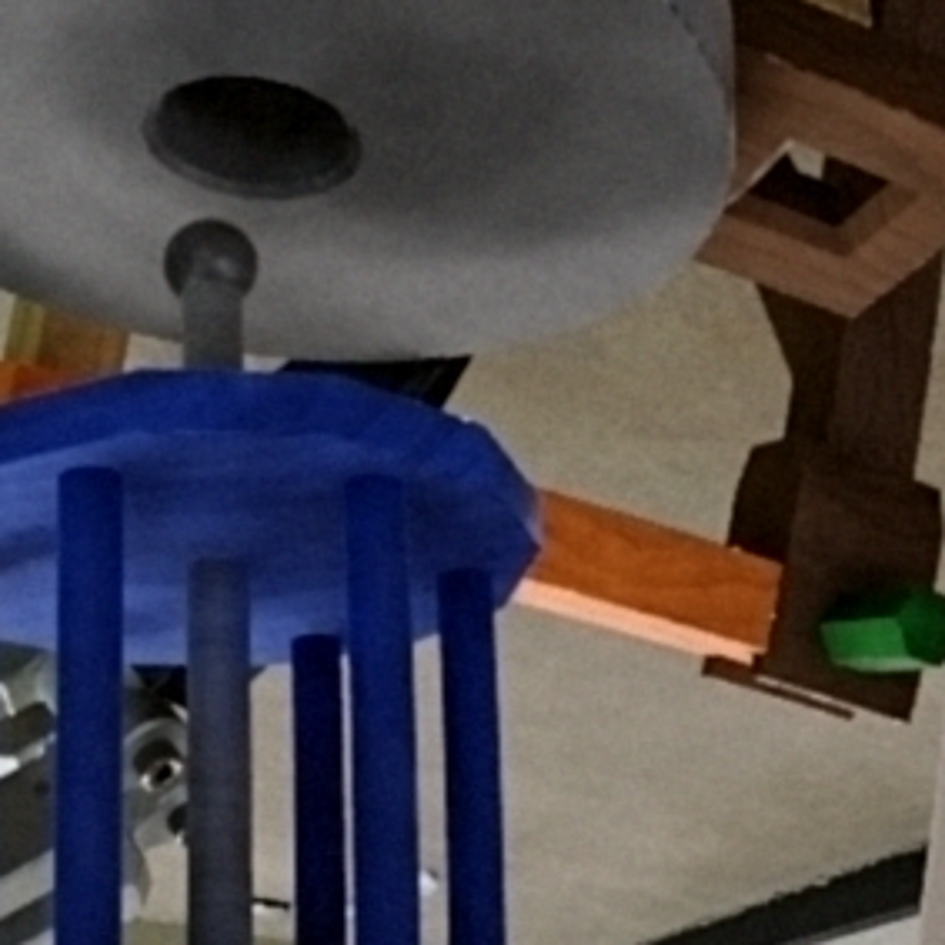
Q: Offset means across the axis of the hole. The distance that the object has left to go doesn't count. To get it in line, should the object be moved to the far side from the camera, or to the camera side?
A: To the camera side, 2.3 mm.
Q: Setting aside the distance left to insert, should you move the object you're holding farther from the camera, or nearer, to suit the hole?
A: Nearer
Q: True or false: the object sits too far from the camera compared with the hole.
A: True
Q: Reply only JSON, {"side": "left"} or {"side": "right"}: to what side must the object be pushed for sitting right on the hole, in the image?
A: {"side": "right"}
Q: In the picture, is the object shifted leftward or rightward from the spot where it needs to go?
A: It's shifted leftward.
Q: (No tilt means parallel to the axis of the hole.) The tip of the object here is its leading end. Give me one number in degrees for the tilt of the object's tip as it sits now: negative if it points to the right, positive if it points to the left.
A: +8°
